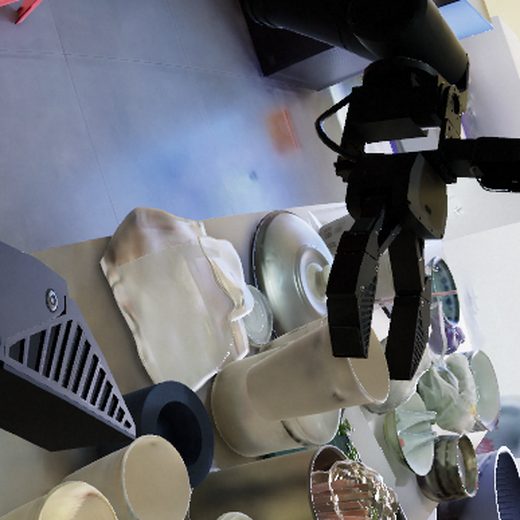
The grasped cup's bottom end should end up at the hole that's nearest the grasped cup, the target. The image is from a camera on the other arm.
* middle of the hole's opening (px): (180, 434)
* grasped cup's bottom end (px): (264, 393)
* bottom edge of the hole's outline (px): (188, 467)
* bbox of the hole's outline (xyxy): [156, 401, 202, 468]
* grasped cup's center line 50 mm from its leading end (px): (313, 374)
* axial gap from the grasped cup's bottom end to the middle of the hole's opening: 97.0 mm
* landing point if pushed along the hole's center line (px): (179, 416)
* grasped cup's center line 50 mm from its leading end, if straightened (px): (314, 380)
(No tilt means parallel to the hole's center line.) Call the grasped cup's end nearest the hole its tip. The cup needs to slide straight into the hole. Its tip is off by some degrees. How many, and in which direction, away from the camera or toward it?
3 degrees, toward the camera.
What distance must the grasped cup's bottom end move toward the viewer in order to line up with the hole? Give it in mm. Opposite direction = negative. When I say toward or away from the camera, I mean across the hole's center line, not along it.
5.4
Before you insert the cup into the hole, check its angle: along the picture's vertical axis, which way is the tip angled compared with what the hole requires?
Down
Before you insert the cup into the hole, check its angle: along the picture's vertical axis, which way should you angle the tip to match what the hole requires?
Up
